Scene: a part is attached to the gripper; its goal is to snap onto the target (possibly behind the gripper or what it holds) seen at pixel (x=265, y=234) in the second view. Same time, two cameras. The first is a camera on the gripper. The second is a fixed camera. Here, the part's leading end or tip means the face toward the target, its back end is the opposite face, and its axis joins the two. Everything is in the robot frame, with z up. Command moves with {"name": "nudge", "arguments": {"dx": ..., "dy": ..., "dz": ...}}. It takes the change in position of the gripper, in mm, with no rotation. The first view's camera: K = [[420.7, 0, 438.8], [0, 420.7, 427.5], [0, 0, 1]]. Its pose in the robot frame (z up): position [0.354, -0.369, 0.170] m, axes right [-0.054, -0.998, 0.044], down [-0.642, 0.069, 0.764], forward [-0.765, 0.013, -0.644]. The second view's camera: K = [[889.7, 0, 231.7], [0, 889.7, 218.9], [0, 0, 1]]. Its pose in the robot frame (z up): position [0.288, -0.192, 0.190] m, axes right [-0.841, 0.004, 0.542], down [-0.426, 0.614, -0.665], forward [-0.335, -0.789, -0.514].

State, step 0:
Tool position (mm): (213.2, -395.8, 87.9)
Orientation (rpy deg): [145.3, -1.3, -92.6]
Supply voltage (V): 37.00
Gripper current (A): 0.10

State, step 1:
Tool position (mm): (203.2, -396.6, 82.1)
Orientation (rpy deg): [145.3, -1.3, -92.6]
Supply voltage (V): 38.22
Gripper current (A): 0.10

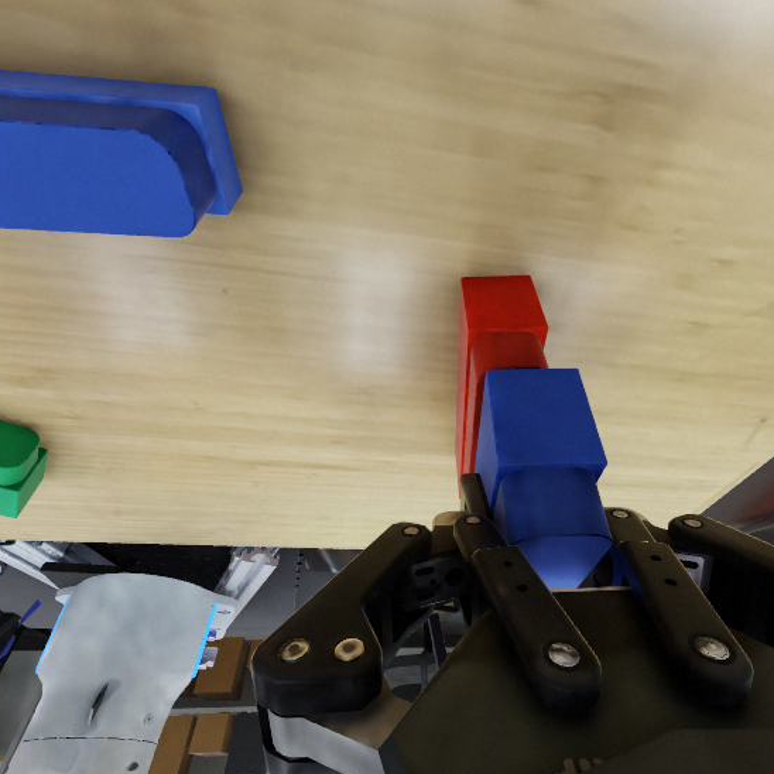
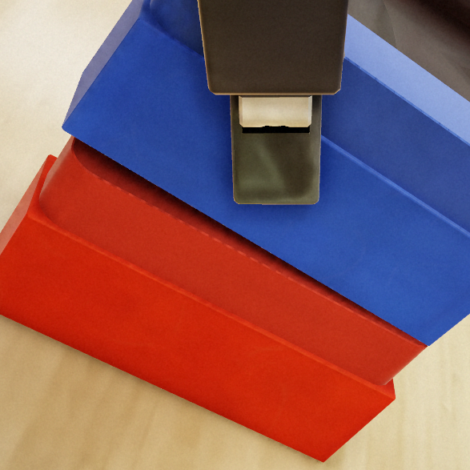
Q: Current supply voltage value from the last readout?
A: 38.22 V
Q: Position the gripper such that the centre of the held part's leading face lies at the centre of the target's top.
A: {"name": "nudge", "arguments": {"dx": -3.6, "dy": 3.5, "dz": -3.7}}
